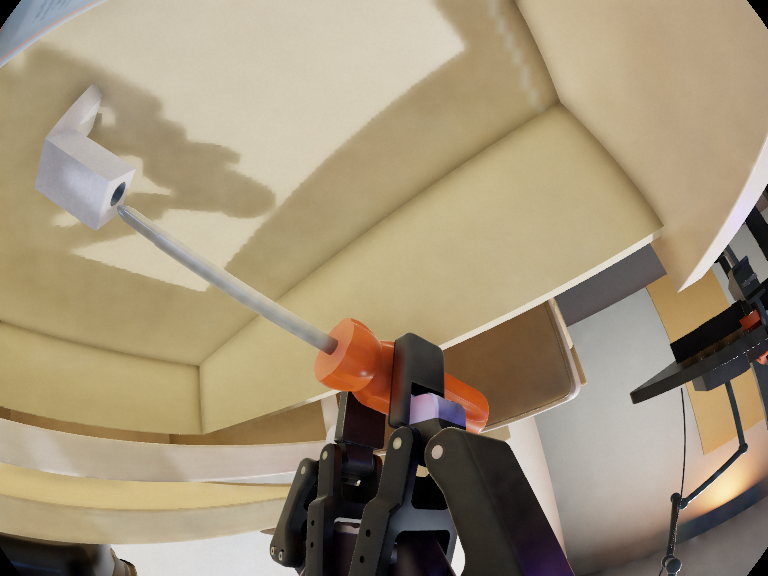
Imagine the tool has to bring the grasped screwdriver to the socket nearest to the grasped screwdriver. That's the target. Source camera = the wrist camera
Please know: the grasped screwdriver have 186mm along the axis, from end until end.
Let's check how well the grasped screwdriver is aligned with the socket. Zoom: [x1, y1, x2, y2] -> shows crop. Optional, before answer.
[60, 140, 170, 250]
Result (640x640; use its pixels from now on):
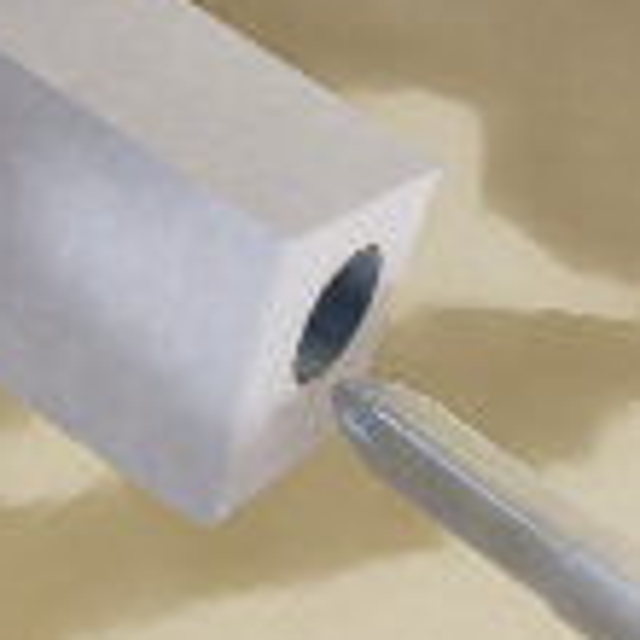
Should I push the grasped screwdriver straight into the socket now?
No. Swing the grasped screwdriver's rear end 4 deg up in the image and 4 deg away from the camera, pivoting on its leading end. Shift the grasped screwdriver 4 mm up in the image and 2 mm away from the camera. Then slide it straight in.
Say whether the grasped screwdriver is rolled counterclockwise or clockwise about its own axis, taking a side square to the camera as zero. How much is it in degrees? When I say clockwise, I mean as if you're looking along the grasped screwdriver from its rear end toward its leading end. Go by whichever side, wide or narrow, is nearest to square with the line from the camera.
Hard to tell from this view: somewhere between 18 deg counterclockwise and 48 deg counterclockwise. A closer look or another angle would help.
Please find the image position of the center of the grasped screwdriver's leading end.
[335, 387]
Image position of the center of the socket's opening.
[337, 315]
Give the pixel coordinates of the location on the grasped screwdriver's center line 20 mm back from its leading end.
[559, 553]
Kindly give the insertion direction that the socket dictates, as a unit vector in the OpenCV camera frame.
[-0.75, -0.46, -0.47]
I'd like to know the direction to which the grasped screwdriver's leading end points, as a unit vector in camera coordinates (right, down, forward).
[-0.76, -0.52, -0.39]
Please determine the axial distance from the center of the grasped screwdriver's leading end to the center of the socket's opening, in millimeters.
3 mm
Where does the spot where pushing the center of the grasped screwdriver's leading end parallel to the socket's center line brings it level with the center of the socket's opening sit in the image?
[297, 363]
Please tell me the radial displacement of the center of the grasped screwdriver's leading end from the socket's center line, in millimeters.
4 mm
